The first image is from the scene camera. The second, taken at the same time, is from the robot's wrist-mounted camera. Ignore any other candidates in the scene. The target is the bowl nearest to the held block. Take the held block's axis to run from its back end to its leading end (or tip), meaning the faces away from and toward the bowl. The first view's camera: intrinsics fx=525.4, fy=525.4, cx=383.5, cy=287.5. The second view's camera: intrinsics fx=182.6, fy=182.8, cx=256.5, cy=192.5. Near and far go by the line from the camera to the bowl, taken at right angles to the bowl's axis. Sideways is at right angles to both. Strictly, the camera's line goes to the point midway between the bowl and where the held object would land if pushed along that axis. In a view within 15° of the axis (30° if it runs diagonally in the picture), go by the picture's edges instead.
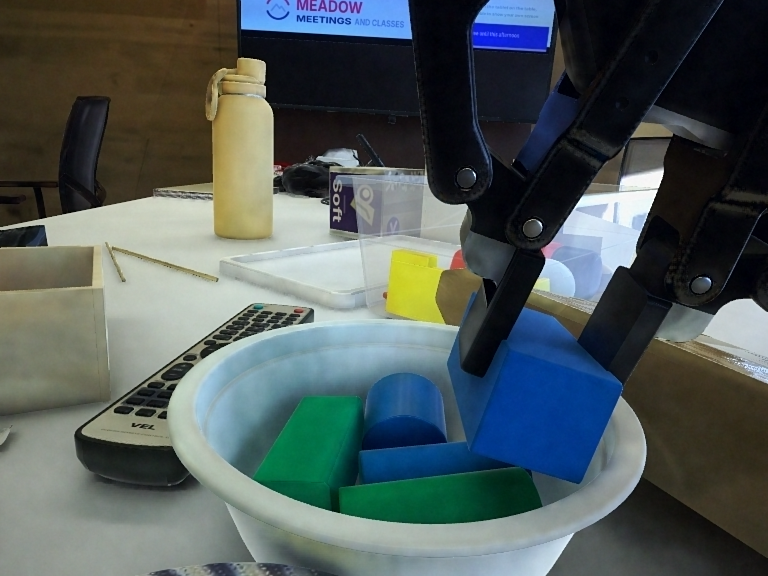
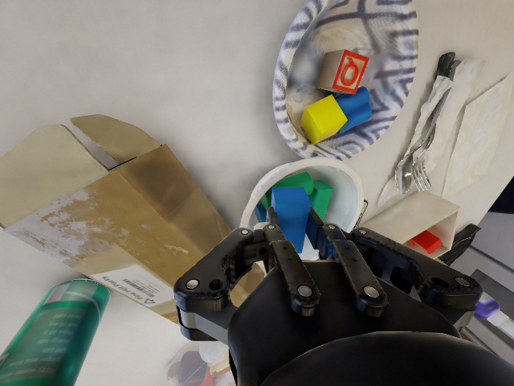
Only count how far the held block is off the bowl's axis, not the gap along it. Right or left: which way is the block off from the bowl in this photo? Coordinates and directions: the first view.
It's off to the right.
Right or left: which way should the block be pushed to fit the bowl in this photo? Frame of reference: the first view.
It should be pushed to the left.
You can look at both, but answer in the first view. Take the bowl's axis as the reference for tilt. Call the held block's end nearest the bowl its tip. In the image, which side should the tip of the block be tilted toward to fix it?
Right
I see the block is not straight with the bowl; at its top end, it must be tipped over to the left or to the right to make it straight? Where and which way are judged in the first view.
It must be tipped to the left.
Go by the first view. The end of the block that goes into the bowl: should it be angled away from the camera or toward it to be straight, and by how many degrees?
Away from the camera, 2.8°
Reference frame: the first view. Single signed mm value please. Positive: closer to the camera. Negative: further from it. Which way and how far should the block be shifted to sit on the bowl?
-18.8
